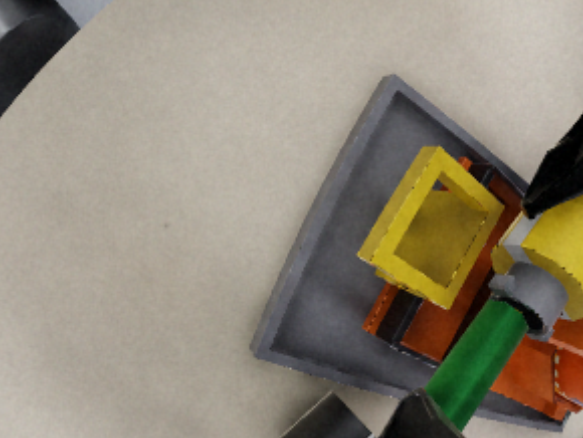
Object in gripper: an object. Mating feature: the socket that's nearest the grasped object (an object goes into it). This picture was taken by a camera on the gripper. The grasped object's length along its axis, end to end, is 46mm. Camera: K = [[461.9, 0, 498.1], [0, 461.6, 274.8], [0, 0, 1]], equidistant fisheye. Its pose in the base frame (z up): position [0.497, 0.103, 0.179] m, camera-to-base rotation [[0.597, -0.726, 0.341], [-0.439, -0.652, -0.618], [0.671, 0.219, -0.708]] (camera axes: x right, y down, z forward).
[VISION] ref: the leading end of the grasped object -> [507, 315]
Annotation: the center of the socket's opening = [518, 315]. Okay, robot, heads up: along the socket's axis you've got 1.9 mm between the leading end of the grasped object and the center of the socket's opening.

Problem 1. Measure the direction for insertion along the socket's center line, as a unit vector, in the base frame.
[1.00, 0.00, -0.09]
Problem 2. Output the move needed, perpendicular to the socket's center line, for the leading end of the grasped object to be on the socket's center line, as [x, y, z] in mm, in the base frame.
[0.2, -1.7, 1.9]
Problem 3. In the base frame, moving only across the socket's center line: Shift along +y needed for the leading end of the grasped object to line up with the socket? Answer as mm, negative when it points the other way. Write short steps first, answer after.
Move right ≈ 2.6 mm, along [0.06, -0.68, 0.73]
Move to the far side ≈ -0.1 mm, along [-0.06, -0.73, -0.68]
y: 2.6 × -0.68 + -0.1 × -0.73 = -1.7 mm
=> -1.7
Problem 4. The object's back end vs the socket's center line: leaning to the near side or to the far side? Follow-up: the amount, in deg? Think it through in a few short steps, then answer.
If it were straight, the object would be seen about 70° from end-on
It's seen about 62° from end-on
Its back end leans 70 - 62 = 8° to the near side, so its leading end points to the far side
=> near side, 8°
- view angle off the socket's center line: 69°
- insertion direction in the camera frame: [0.54, -0.74, 0.40]
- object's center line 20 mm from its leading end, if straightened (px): [468, 372]
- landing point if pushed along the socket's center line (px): [510, 310]
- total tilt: 8°
